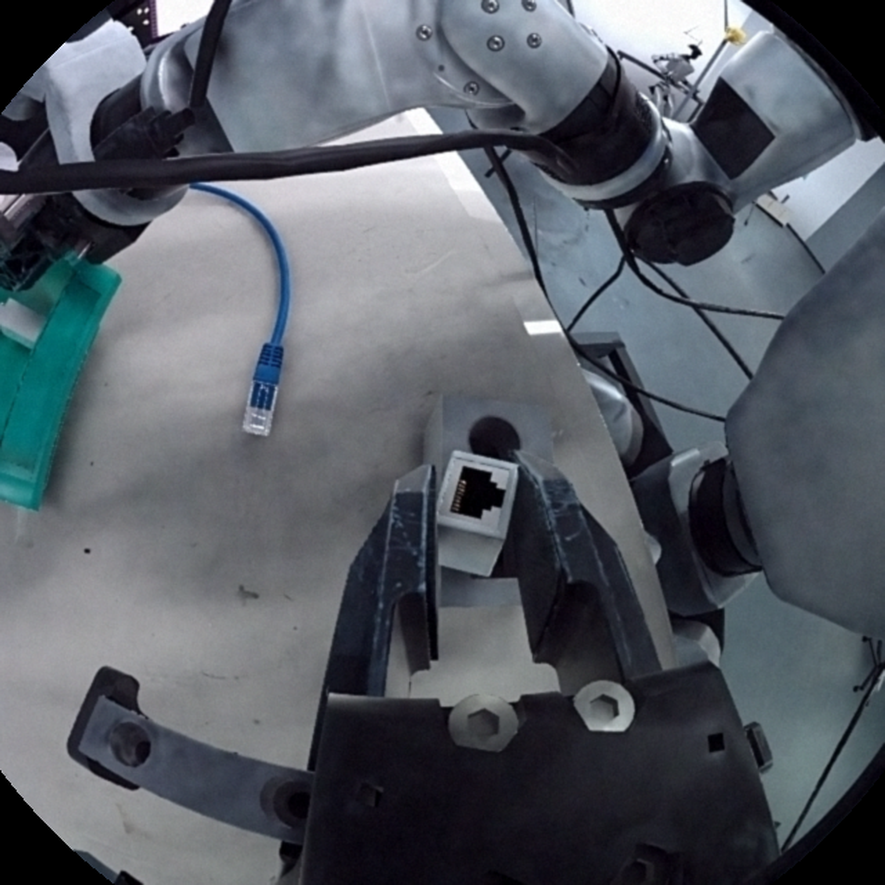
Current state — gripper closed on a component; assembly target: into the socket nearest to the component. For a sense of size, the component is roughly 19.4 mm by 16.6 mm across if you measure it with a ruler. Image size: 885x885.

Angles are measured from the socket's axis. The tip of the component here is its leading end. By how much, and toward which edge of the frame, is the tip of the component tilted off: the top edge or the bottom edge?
16° toward the bottom edge
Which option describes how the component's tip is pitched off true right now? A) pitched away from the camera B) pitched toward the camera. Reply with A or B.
A
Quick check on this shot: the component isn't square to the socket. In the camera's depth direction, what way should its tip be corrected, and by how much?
Toward the camera, 9°
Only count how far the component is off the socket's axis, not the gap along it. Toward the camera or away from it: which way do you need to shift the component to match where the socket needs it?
Away
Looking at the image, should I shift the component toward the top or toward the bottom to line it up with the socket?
Shift it toward the bottom of the image.
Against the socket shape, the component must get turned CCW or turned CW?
CCW
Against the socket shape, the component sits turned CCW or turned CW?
CW
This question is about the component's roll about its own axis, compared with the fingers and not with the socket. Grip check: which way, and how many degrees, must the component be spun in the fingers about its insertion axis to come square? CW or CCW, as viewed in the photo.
CCW 16°
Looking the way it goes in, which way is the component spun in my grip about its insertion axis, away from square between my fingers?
Clockwise
